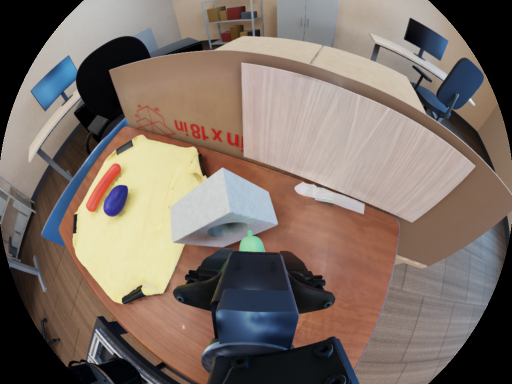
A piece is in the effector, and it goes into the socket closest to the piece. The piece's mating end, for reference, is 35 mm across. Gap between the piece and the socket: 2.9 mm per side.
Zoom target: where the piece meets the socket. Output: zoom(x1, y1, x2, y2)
zoom(200, 150, 330, 280)
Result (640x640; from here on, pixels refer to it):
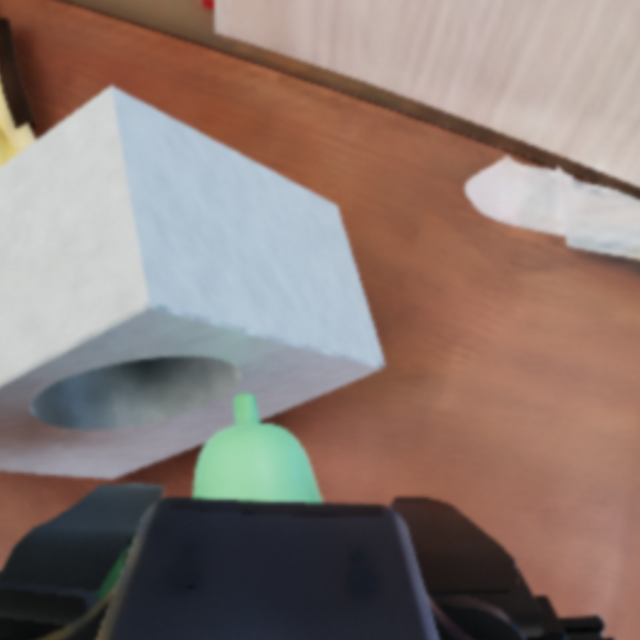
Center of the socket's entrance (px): [135, 396]
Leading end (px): [244, 395]
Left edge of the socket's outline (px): [32, 415]
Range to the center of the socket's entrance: 16.7 cm
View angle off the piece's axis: 72 degrees
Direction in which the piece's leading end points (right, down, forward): [-0.11, -0.86, 0.50]
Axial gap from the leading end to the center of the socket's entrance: 4.7 mm
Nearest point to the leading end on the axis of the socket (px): [140, 419]
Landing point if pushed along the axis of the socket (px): [238, 371]

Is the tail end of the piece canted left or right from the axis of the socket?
Left

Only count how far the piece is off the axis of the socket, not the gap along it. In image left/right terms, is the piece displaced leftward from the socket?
No

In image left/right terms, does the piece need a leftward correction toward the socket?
Yes

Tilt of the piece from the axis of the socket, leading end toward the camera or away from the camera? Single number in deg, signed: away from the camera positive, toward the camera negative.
1
